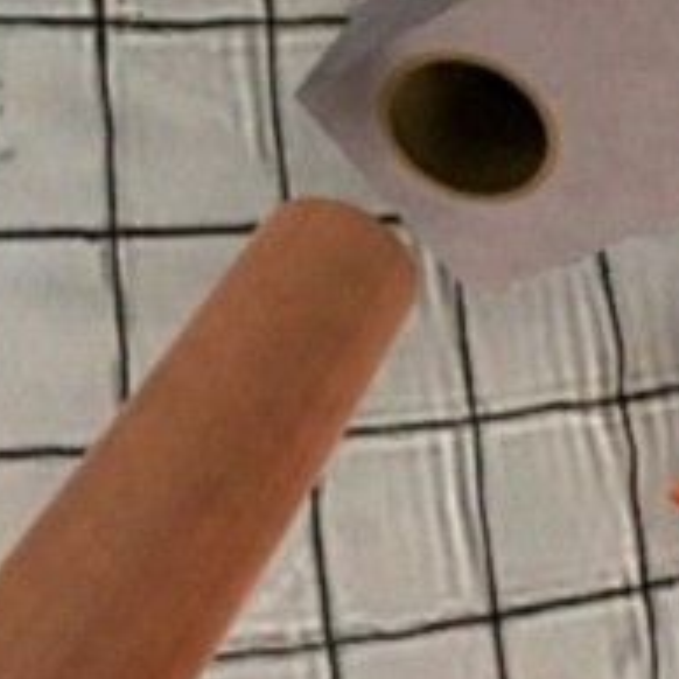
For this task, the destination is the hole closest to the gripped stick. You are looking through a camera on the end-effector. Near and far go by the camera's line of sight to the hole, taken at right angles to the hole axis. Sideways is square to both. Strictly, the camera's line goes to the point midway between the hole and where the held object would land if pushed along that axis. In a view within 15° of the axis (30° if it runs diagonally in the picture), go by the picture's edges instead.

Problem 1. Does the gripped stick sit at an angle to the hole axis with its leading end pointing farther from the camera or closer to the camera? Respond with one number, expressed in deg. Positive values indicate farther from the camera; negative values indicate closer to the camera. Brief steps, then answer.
Leading end at (339, 261)
50 mm back along its center line: (184, 499)
If it were straight, that would be at (181, 508)
The difference has a component of 9.0 px closer to the camera
At about 3.59 px/mm, that's 9.0 / 3.59 = 2.5 mm
Its tail end leans asin(2.5 / 50) = 3° that way, so its leading end points farther from the camera
So: 3
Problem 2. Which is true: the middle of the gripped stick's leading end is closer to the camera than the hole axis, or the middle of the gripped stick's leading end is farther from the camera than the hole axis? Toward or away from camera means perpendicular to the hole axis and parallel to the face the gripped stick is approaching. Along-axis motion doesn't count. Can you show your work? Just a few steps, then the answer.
Leading end at (339, 261), hole at (466, 130)
Gap along the axis ≈ 30.9 mm
Pushed straight in, it lands at (412, 143)
Its miss has a component of 37.9 px farther from the camera
Scale that way ≈ 4.43 px/mm
Offset = 37.9 / 4.43 = 8.6 mm
So: farther
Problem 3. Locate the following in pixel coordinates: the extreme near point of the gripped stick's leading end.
(370, 208)
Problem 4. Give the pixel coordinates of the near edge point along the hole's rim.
(500, 73)
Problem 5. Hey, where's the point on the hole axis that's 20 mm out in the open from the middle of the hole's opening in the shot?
(424, 205)
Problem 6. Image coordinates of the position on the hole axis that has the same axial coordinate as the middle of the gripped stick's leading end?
(398, 251)
